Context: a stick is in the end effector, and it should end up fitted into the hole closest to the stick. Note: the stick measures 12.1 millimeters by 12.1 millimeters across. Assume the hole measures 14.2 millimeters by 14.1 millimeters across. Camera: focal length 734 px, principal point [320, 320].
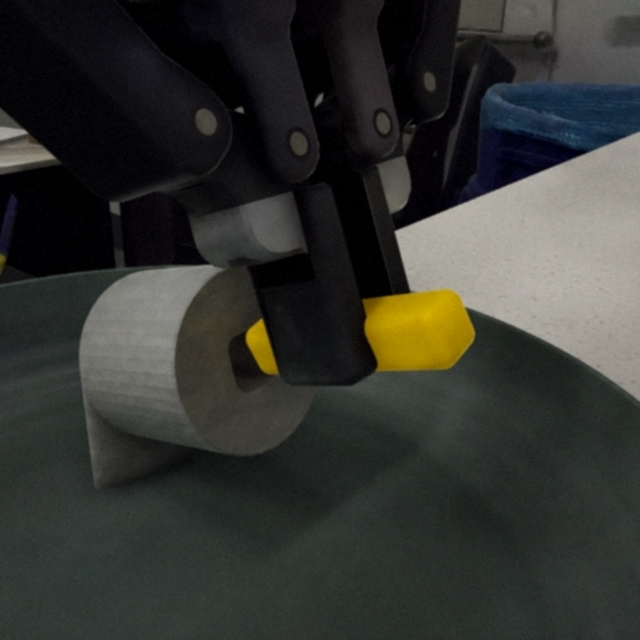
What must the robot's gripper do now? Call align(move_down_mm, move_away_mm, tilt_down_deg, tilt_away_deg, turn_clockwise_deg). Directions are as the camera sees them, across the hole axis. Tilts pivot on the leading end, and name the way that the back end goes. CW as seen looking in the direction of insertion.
align(3.8, 3.4, 4, 2, 14)
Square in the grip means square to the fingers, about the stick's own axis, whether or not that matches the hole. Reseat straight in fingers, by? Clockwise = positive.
+14°
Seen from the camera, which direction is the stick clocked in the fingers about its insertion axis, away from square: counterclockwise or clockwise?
counterclockwise
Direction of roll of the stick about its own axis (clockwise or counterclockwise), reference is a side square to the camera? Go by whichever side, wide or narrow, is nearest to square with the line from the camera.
counterclockwise
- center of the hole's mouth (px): [254, 358]
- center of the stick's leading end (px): [265, 342]
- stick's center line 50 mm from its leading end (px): [444, 328]
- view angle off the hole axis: 41°
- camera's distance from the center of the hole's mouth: 17.6 cm
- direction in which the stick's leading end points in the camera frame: [-0.69, 0.07, 0.72]
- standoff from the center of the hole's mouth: 0.008 m
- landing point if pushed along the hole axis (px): [244, 342]
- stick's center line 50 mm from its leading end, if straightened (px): [449, 349]
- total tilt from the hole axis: 4°
